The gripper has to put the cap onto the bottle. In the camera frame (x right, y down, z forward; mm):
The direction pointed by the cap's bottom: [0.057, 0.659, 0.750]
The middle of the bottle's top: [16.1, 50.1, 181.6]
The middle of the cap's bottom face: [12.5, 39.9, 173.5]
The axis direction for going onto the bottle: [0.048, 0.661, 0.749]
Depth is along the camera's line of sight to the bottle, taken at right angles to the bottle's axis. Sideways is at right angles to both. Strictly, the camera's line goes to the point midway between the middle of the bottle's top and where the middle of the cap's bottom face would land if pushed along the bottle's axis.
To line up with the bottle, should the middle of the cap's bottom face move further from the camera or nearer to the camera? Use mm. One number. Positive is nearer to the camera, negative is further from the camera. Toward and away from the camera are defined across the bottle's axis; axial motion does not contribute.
2.1
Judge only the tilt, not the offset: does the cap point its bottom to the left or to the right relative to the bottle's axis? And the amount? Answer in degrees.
0°
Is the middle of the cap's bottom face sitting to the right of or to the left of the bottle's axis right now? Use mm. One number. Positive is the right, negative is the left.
-3.1
